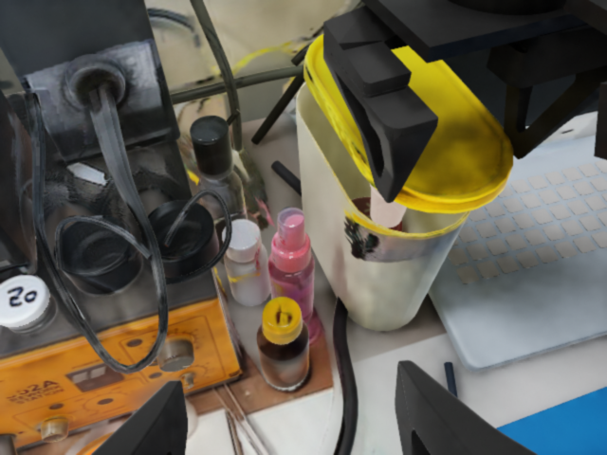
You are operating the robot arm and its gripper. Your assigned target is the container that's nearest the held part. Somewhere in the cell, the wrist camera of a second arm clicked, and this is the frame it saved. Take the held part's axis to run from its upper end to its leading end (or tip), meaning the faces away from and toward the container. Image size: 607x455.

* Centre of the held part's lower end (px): [398, 111]
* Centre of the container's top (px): [379, 139]
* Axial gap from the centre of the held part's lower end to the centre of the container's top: 24.5 mm
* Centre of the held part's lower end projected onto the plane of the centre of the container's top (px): [392, 140]
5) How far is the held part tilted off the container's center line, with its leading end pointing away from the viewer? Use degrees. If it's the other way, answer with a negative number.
0.5
